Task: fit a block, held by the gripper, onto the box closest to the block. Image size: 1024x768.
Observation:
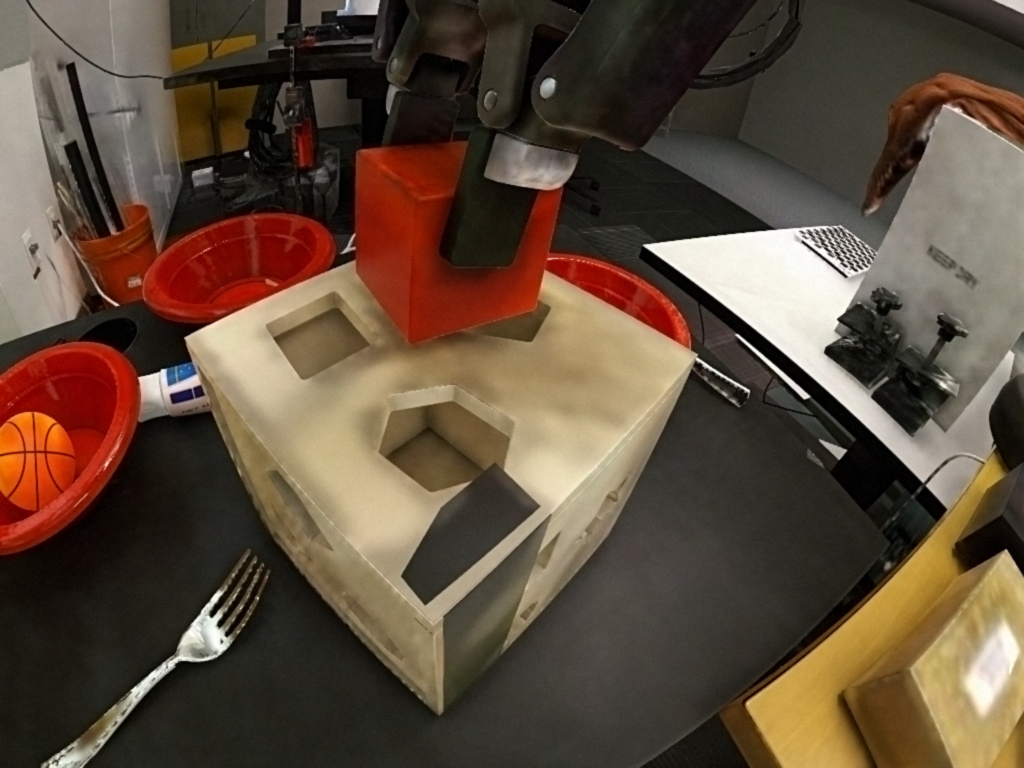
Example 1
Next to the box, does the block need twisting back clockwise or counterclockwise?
counterclockwise

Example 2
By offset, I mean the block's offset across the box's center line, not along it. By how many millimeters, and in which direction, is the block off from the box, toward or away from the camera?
10 mm away from the camera

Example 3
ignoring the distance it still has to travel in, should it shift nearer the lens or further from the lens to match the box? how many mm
nearer the lens, 10 mm

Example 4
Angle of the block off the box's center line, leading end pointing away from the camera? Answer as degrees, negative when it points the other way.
0

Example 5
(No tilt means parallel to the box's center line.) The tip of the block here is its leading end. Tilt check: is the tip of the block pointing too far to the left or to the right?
left

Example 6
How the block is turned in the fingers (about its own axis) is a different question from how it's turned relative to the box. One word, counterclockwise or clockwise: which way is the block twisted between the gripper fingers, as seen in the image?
counterclockwise

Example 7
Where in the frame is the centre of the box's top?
(443, 341)

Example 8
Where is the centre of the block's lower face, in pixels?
(442, 290)

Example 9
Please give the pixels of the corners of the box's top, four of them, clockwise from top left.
(183, 338), (451, 222), (700, 353), (435, 628)

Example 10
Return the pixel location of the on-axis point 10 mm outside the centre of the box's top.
(444, 318)

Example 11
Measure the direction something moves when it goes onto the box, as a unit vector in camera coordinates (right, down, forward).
[-0.12, 0.73, 0.68]

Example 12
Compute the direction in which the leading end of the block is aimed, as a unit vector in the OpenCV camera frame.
[-0.16, 0.73, 0.67]

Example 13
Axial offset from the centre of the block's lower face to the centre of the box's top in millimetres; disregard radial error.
15 mm

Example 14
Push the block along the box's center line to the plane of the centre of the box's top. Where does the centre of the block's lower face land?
(441, 324)

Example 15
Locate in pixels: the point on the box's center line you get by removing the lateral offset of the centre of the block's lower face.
(444, 307)

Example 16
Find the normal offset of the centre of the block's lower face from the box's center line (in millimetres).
10 mm
